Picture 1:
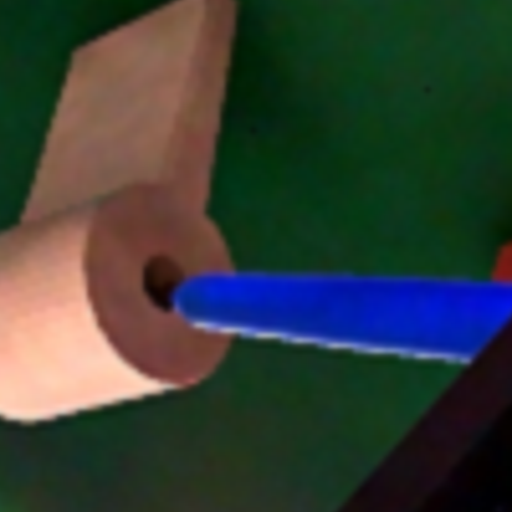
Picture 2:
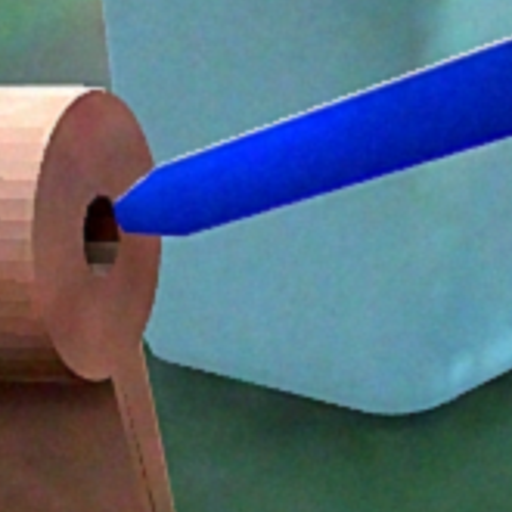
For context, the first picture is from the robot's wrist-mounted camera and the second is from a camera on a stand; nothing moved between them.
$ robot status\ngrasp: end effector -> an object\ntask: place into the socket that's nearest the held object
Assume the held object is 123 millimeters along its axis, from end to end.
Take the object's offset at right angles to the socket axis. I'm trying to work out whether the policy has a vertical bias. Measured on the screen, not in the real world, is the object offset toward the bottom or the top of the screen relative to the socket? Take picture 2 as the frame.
Top
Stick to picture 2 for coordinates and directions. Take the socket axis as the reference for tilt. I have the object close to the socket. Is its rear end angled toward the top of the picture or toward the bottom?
Top
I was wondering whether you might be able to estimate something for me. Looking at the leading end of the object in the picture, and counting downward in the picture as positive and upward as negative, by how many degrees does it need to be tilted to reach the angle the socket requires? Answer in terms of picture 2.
-18°
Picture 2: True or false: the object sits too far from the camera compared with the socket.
False
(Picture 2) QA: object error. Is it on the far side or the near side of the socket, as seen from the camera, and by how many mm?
Near side, 2 mm
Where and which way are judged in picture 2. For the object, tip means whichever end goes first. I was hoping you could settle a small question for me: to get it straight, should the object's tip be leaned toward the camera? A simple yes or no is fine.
Yes
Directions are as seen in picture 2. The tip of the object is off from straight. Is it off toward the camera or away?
away
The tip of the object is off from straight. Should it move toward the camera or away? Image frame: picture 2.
toward
